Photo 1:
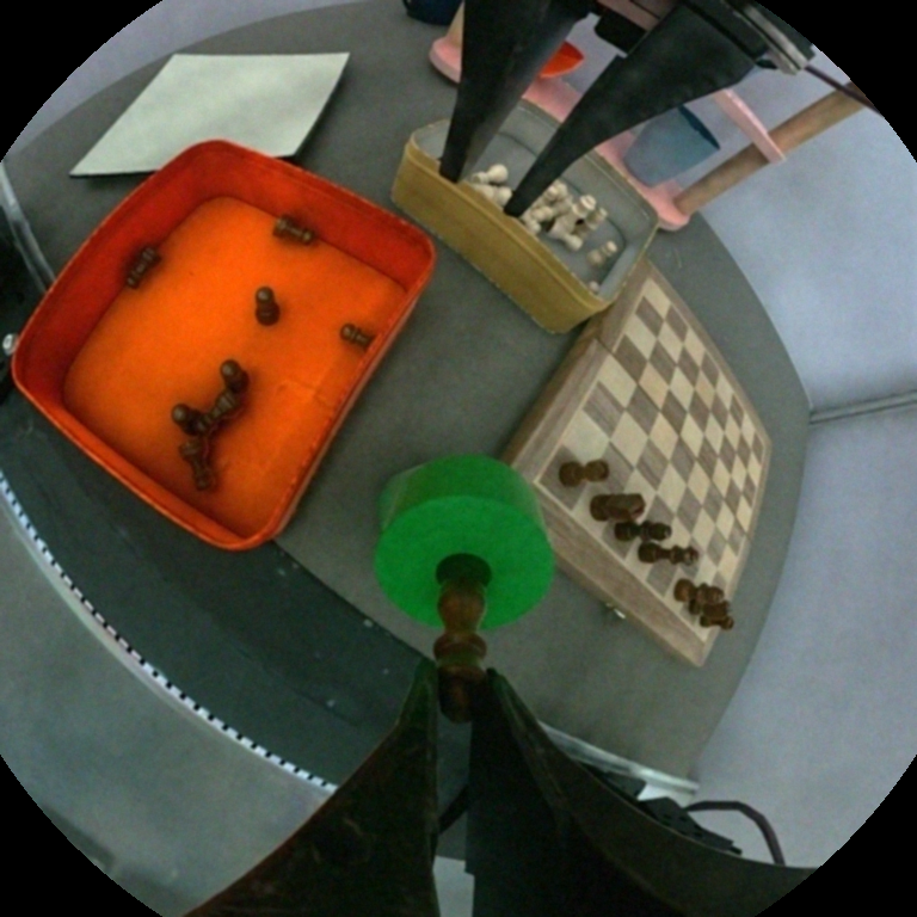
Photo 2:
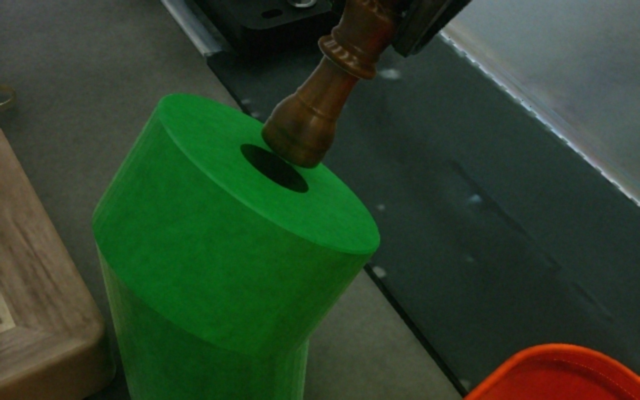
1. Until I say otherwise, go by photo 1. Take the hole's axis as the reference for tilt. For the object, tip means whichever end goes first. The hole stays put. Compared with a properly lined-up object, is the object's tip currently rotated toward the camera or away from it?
The tip is rotated 6.3° away from the camera.
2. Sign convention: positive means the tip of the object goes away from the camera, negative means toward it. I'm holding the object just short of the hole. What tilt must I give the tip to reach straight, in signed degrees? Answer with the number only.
-6.3
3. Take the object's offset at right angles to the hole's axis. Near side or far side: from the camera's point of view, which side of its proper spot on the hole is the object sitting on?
Far side
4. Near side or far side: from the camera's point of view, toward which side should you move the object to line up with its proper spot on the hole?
Near side
